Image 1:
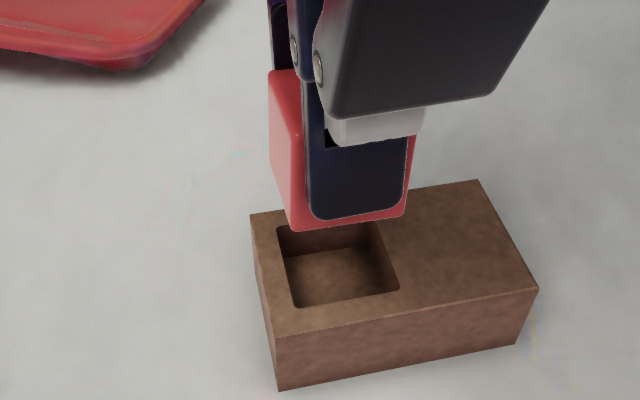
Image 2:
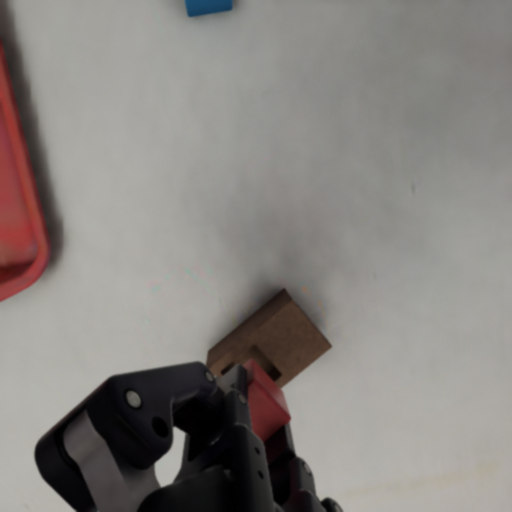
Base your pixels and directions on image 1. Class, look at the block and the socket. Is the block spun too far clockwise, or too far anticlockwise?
anticlockwise

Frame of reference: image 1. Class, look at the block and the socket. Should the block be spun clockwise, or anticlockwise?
clockwise

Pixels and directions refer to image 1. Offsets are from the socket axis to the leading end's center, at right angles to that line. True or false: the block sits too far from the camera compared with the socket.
True

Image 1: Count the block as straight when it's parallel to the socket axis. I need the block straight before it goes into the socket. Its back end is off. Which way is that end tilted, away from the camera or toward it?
Away from the camera.

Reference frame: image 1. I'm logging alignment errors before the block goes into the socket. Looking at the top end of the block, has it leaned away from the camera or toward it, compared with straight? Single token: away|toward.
away

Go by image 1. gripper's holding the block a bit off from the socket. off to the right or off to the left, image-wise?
to the left
